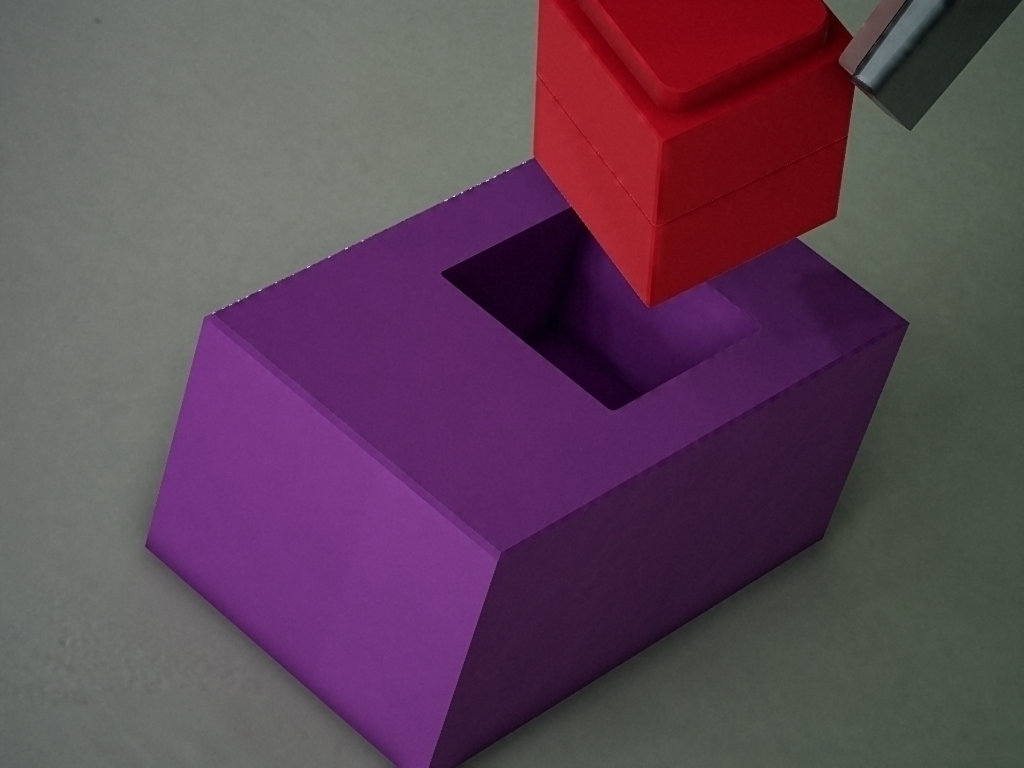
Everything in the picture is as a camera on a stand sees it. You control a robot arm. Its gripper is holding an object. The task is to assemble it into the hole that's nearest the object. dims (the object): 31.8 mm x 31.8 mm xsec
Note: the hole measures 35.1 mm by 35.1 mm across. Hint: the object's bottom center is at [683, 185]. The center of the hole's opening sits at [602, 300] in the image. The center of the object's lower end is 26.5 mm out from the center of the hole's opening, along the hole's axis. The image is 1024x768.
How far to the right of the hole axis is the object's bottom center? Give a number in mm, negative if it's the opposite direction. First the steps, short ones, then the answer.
Bottom at [683, 185], hole at [602, 300]
Gap along the axis ≈ 26.5 mm
Pushed straight in, it lands at [635, 324]
Its miss has a component of 38.8 px right
Scale that way ≈ 6.81 px/mm
Offset = 38.8 / 6.81 = 5.7 mm
Answer: 5.7
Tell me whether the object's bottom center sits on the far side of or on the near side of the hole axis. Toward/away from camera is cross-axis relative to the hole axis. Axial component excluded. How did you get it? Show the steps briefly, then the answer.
Bottom at [683, 185], hole at [602, 300]
Gap along the axis ≈ 26.5 mm
Pushed straight in, it lands at [635, 324]
Its miss has a component of 12.0 px to the near side
Scale that way ≈ 4.16 px/mm
Offset = 12.0 / 4.16 = 2.9 mm
Answer: Near side
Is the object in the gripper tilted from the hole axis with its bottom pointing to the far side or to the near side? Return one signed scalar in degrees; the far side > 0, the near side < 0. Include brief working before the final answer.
If it were straight, the object would be seen about 54° from end-on
It's seen about 37° from end-on
Its rear end leans 54 - 37 = 17° to the near side, so its bottom points to the far side
Answer: 17
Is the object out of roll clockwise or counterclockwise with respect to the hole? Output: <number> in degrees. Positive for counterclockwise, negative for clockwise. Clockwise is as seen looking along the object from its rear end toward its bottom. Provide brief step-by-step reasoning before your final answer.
Across its bottom, its midline runs from [588, 230] to [777, 140]
Matched to the hole, that would run from [606, 248] to [759, 123]
So it's rolled about 14° clockwise
Answer: -14
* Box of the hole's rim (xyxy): [438, 195, 764, 412]
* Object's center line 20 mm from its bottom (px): [691, 98]
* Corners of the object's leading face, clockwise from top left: [530, 153], [717, 65], [838, 217], [648, 310]
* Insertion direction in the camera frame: [-0.24, 0.74, 0.63]
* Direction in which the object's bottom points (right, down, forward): [-0.02, 0.56, 0.83]
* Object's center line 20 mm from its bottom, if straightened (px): [722, 75]
